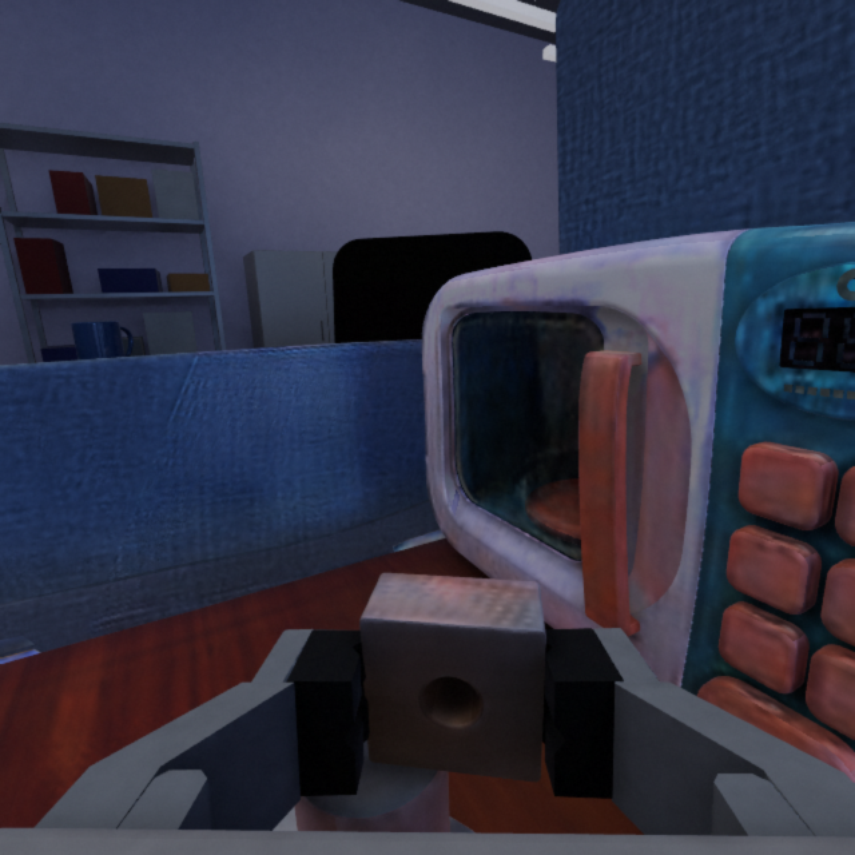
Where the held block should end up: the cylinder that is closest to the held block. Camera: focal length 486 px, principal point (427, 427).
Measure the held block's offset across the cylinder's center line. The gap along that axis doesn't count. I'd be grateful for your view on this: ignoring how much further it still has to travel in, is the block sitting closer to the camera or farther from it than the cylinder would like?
closer

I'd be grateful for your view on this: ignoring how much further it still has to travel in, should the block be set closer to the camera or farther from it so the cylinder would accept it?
farther

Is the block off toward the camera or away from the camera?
toward the camera

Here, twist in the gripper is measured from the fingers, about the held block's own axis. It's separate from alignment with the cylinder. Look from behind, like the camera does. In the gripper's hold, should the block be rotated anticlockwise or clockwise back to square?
It should be rotated anticlockwise by 7 degrees.

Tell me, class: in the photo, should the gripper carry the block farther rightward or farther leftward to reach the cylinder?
It should carry it farther leftward.

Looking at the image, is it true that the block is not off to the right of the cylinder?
No
